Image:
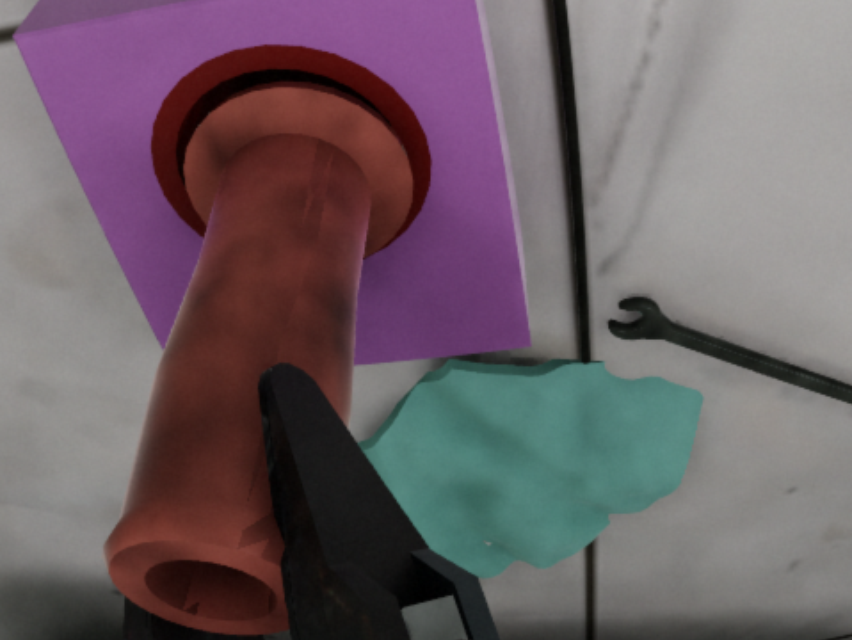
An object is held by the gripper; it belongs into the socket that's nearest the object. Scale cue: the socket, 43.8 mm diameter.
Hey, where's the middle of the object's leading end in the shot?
(299, 175)

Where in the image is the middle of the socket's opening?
(289, 167)

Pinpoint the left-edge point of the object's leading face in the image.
(188, 152)

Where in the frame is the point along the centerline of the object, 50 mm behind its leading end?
(256, 379)

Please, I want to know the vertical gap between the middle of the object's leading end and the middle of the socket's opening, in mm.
1.7 mm

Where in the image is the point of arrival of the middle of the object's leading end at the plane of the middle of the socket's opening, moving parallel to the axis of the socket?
(300, 170)

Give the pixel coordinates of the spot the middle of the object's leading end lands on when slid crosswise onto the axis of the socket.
(287, 172)

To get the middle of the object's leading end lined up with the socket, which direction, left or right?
left

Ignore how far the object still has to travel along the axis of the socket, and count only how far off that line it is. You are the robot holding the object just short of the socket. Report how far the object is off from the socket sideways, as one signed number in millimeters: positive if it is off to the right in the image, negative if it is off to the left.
+2.2 mm

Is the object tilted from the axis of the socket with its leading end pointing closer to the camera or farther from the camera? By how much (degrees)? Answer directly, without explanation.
0°
